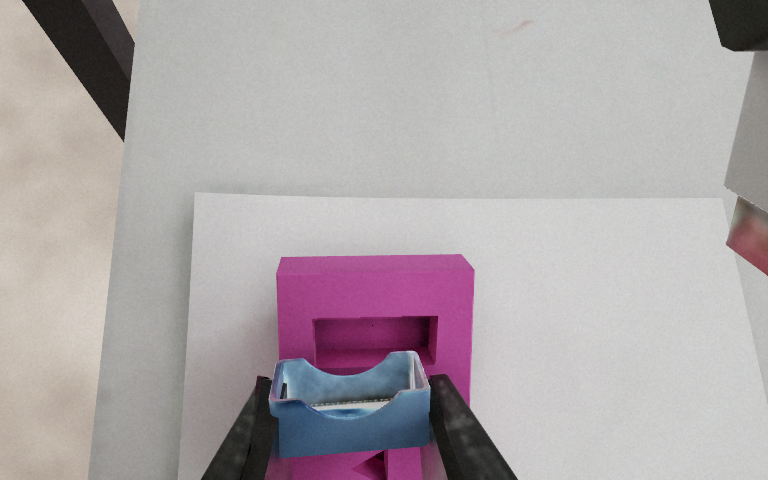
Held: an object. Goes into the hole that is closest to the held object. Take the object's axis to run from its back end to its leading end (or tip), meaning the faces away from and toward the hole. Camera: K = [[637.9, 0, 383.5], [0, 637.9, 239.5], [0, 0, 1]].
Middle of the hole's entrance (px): (375, 342)
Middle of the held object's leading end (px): (348, 380)
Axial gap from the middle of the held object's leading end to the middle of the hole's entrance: 16.9 mm
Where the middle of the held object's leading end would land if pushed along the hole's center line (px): (346, 343)
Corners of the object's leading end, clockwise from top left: (276, 359), (416, 349), (418, 400), (280, 411)
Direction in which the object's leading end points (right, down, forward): [-0.09, -0.21, 0.97]
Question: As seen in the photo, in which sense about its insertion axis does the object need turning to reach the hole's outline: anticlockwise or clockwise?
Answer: clockwise
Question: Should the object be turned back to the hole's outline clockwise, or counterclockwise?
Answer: clockwise
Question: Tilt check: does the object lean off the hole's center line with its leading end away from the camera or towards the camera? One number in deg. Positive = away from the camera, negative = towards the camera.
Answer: 0
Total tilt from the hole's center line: 1 deg
